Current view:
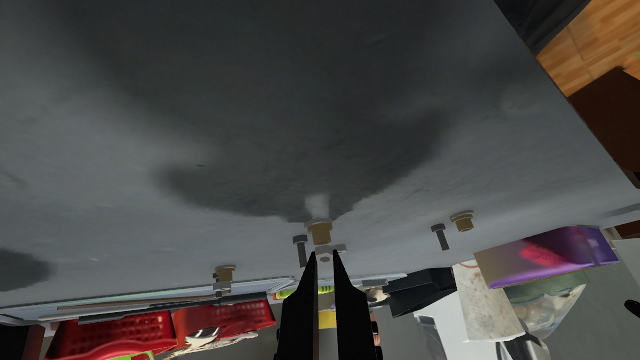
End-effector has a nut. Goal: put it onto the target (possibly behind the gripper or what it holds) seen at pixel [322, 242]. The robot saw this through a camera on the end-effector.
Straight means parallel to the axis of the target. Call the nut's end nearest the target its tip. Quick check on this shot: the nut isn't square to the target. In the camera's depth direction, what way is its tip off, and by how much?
Away from the camera, 21°
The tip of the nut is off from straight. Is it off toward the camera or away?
away
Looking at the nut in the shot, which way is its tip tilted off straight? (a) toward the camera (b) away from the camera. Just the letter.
b
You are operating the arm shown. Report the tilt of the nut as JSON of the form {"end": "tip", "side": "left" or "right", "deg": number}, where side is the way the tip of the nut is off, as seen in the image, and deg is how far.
{"end": "tip", "side": "right", "deg": 7}
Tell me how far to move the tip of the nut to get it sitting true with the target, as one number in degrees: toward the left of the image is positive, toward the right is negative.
7°
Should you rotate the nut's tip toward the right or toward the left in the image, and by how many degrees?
Toward the left, 7°
